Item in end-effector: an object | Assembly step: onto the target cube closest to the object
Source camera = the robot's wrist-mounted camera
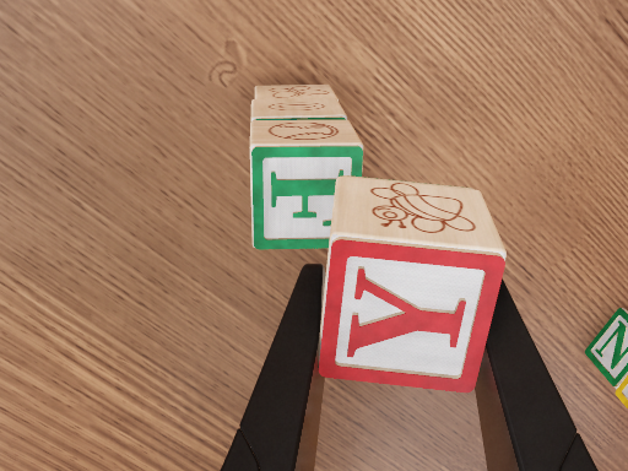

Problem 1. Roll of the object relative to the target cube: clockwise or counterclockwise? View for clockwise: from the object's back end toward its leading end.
clockwise

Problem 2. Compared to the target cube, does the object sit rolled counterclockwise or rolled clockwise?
clockwise

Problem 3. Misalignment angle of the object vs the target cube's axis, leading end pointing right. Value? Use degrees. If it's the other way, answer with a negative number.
10

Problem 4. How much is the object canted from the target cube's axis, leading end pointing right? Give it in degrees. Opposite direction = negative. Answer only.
10

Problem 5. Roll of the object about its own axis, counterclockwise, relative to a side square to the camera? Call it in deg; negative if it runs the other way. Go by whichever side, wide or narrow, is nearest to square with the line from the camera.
-13

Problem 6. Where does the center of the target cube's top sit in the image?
x=307, y=199

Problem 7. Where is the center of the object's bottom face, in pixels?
x=398, y=243

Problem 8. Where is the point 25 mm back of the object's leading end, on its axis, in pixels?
x=405, y=306

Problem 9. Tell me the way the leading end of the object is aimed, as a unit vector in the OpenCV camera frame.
[0.07, -0.44, 0.89]

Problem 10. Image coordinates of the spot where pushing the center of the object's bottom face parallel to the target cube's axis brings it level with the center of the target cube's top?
x=371, y=190
